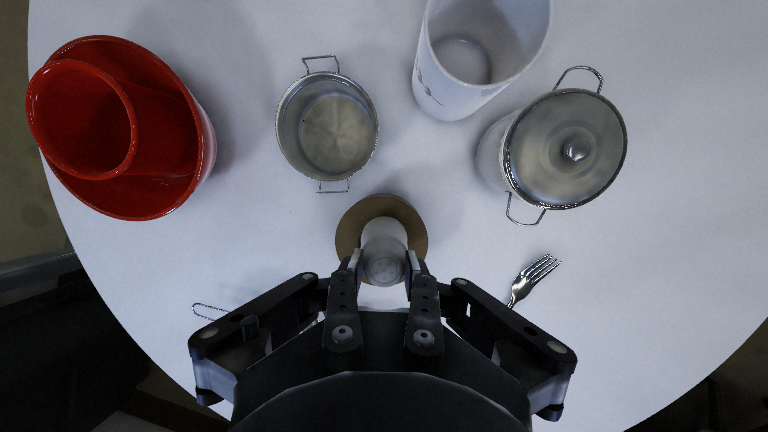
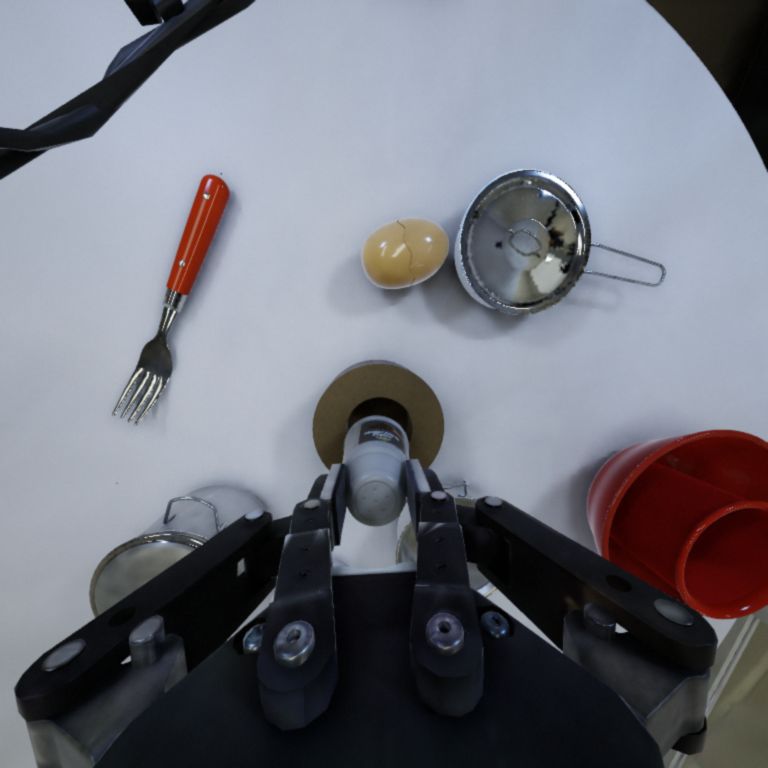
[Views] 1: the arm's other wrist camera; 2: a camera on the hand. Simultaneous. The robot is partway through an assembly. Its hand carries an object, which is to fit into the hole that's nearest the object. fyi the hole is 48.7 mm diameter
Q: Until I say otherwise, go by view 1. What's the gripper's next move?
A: Swing the object's back end 3 degrees to the left, pivoting on its leading end. Move the object 2.0 mm to the left and 8.8 mm away from the viewer. Then push it straight in.

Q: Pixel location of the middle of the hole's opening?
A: (381, 243)

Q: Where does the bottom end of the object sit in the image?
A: (384, 238)

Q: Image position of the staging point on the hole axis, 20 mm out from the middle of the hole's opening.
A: (379, 250)

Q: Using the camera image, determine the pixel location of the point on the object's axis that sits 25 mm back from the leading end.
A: (384, 247)

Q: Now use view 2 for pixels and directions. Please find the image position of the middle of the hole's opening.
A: (379, 429)

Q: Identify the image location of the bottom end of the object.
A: (376, 446)

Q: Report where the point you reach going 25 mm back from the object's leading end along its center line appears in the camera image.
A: (376, 460)

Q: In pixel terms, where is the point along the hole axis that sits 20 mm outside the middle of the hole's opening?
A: (381, 439)

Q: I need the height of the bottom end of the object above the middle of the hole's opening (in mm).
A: 9.5

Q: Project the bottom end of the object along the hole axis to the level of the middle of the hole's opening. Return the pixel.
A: (375, 441)

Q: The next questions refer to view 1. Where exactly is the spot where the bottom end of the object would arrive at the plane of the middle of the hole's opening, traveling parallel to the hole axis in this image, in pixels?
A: (384, 235)

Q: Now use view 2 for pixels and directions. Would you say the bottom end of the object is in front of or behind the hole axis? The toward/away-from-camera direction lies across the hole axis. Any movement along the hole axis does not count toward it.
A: Behind

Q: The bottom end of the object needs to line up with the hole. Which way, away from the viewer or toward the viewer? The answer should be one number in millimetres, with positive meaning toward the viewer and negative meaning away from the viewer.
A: +8.2
